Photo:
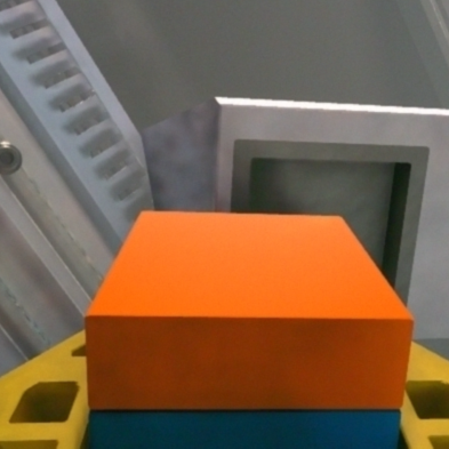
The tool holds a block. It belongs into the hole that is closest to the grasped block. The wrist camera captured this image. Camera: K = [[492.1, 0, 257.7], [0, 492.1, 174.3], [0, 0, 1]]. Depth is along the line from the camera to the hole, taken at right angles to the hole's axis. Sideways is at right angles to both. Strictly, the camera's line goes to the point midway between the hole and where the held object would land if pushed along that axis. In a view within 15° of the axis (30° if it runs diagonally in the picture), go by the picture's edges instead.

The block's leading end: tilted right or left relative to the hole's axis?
Right

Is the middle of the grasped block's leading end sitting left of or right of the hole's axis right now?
Left

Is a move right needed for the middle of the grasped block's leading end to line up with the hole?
Yes

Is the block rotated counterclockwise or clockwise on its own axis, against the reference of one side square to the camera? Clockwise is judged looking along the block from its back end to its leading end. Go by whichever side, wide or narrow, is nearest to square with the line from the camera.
Clockwise

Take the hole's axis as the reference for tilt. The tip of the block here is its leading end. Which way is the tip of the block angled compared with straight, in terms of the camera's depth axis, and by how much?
Away from the camera, 2°
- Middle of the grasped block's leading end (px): (238, 304)
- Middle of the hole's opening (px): (325, 238)
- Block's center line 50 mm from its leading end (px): (245, 432)
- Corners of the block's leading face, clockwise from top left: (140, 209), (342, 215), (325, 387), (141, 387)
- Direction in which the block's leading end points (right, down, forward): [-0.06, -0.24, 0.97]
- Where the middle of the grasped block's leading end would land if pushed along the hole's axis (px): (229, 262)
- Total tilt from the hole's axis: 5°
